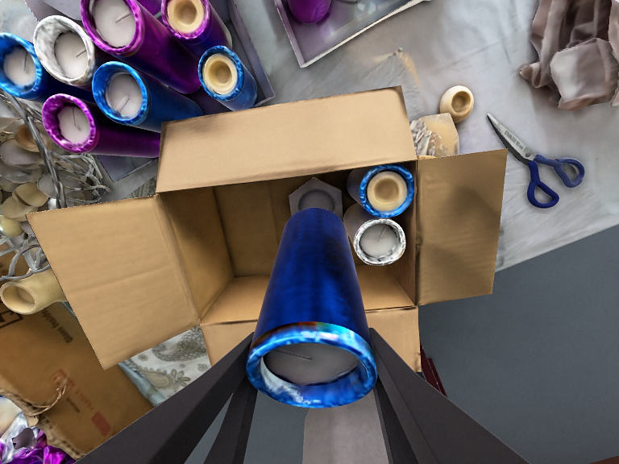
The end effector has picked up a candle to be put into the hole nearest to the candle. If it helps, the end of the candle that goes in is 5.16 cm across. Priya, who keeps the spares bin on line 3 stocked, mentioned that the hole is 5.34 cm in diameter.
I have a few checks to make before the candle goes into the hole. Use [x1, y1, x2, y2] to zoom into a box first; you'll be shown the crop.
[150, 140, 470, 460]
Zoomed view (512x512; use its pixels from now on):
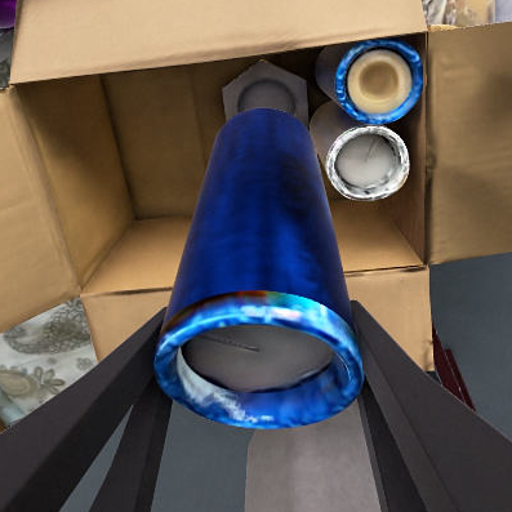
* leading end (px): (263, 153)
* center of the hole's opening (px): (266, 109)
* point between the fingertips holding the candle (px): (260, 319)
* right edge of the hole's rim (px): (297, 109)
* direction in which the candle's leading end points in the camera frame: [0.03, -0.49, 0.87]
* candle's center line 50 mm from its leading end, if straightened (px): (262, 193)
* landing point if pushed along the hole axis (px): (265, 108)
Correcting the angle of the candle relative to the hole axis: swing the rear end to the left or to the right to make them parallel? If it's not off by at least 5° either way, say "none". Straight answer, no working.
none
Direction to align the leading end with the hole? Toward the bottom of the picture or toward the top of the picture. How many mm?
down, 1 mm
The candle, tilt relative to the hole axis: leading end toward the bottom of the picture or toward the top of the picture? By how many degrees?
up, 13°
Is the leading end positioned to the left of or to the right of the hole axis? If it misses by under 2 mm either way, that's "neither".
neither
